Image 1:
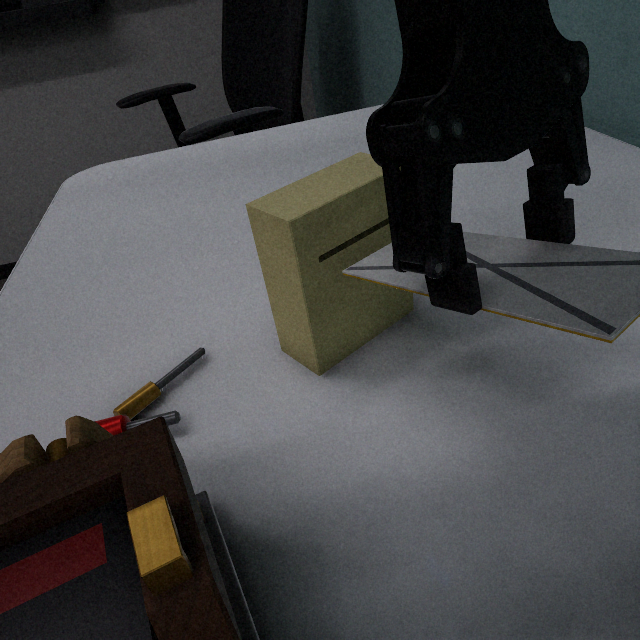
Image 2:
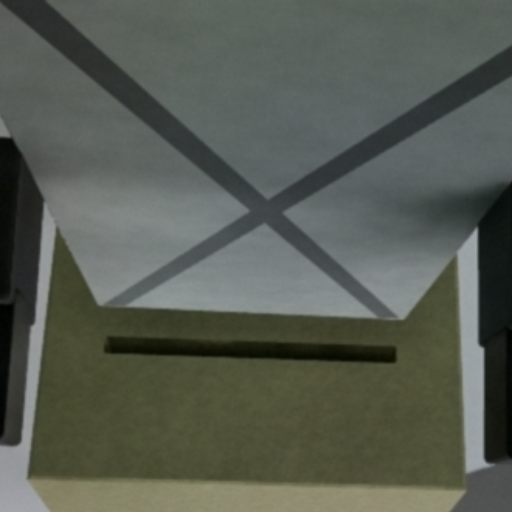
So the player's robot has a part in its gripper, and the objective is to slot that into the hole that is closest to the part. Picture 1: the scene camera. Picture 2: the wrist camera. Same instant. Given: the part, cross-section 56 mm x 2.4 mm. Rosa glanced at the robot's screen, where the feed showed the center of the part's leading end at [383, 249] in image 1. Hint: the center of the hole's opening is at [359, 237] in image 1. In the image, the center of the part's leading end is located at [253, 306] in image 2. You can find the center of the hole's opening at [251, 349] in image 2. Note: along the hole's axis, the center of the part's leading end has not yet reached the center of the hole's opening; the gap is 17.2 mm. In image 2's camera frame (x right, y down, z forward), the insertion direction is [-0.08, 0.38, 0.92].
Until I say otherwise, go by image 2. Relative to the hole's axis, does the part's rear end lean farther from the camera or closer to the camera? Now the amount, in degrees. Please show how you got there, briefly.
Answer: If it were straight, the part would be seen about 23° from end-on
It's seen about 12° from end-on
Its rear end leans 23 - 12 = 11° closer to the camera, so its leading end points farther from the camera
Final answer: 11° closer
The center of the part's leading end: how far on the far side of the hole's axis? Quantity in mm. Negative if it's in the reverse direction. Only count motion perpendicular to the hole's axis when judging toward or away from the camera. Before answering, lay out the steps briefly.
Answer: Image 2: leading end at [253, 306], hole at [251, 349]
Image 1: leading end at [383, 249], hole at [359, 237]
Let g be the gap along the axis, d the offset away from image 2's camera, and s the offset to the right in image 2
s ≈ 0.0 mm
In image 2 it looks 7.9 mm out along the axis: 0.35 g + 0.94 d = 7.9
In image 1 it looks 13.7 mm out along the axis: 0.75 g + 0.41 d - 0.52 s = 13.7
Solving: g = 17.2 mm, d = 2.0 mm
Final answer: +2.0
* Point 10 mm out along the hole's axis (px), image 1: [372, 242]
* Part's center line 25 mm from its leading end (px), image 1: [419, 256]
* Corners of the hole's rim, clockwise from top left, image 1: [318, 256], [395, 213], [395, 219], [319, 263]
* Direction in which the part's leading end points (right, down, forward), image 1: [-0.60, -0.23, 0.77]
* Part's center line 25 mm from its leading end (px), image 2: [257, 273]
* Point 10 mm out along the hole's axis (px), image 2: [252, 331]
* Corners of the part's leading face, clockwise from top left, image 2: [98, 292], [404, 307], [404, 320], [97, 305]
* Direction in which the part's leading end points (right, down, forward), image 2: [-0.10, 0.21, 0.97]
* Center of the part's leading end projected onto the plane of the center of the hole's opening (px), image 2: [252, 340]
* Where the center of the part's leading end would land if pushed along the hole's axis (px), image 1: [359, 240]
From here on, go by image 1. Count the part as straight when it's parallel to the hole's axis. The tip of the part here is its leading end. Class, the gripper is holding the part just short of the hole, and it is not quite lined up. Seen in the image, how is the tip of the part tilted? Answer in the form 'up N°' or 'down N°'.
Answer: down 7°
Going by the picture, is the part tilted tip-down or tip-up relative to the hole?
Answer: tip-down
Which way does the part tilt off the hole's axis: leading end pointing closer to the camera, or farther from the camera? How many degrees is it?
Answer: 8° farther
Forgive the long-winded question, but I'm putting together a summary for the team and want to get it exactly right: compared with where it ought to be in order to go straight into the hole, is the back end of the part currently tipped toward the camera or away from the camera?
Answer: Toward
